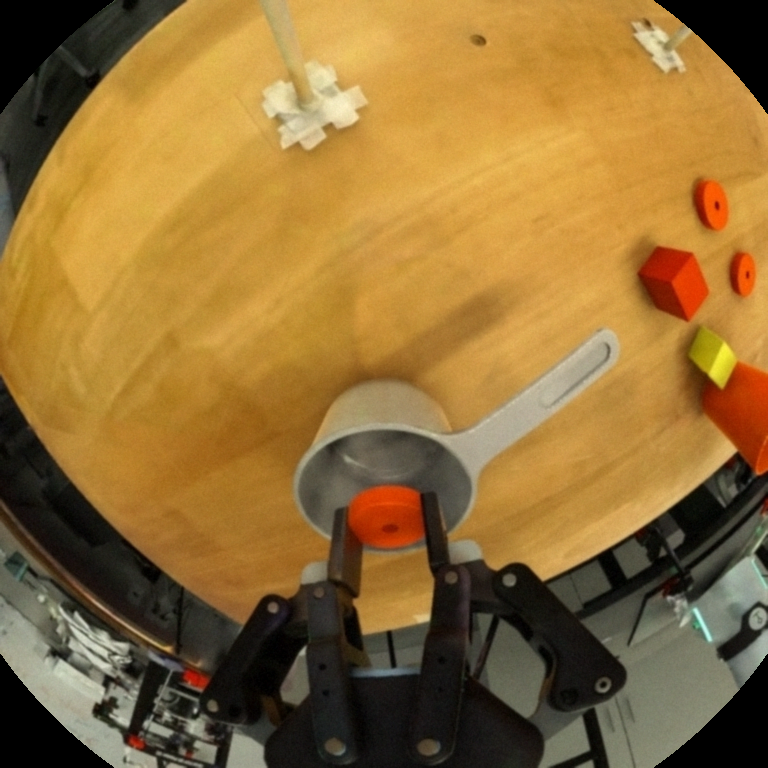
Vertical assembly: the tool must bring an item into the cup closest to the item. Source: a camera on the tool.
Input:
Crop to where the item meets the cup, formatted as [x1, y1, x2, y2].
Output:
[230, 310, 530, 610]
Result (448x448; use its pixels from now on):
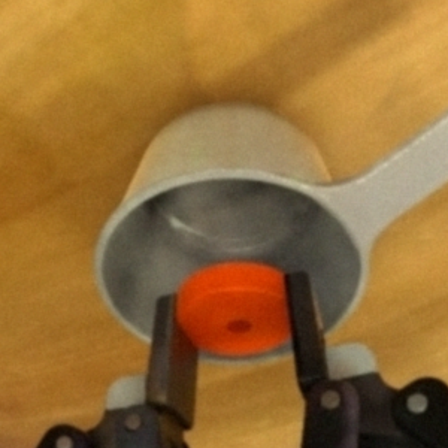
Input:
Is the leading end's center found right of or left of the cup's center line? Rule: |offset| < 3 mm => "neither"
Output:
neither
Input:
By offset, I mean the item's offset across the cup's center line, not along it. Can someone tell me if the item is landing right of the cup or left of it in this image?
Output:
It's landing right of it.
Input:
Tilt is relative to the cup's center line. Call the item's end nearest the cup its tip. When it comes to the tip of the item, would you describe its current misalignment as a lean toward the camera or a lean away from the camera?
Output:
Toward
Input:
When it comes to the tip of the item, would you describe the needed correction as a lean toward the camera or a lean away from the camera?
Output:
Away
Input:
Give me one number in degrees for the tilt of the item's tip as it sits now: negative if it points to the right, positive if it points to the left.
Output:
+2°
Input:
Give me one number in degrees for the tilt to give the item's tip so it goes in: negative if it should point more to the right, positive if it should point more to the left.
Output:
-2°
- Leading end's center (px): (237, 299)
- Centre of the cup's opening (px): (231, 287)
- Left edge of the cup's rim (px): (103, 282)
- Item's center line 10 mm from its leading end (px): (238, 326)
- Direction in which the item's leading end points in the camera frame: [-0.02, -0.53, 0.85]
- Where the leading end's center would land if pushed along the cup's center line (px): (237, 289)
